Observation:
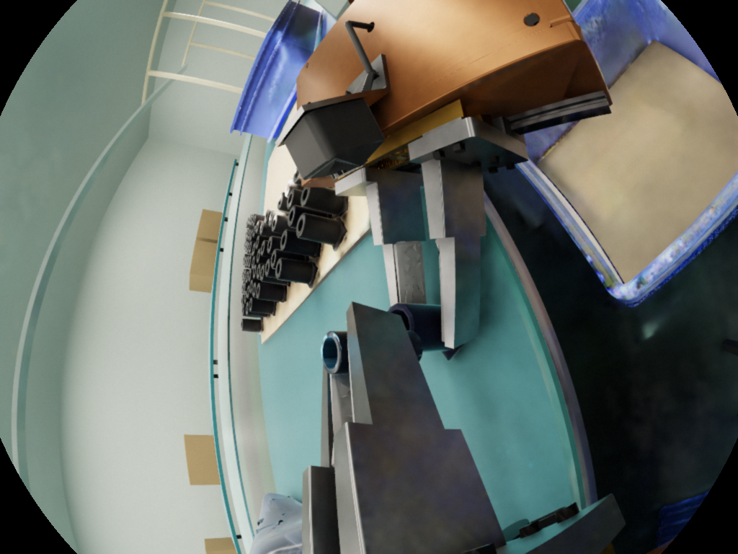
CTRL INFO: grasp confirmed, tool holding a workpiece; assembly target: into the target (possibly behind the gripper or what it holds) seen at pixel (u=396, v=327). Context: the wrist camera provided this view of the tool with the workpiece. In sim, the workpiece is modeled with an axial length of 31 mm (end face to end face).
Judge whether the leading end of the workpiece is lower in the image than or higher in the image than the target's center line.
Lower
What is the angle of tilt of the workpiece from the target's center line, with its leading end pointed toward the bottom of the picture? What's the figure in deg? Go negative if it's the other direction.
-1
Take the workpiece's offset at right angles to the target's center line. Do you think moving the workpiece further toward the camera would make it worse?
Yes
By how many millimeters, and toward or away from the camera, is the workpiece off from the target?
8.8 mm toward the camera.
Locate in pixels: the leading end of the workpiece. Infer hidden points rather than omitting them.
(410, 348)
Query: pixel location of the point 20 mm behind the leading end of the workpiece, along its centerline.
(362, 351)
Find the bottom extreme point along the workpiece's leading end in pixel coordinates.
(411, 366)
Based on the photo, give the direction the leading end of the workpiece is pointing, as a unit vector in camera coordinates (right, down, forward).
[0.82, 0.11, 0.56]
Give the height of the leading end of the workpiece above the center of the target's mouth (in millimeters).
1.1
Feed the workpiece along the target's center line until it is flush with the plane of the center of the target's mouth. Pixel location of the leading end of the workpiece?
(413, 348)
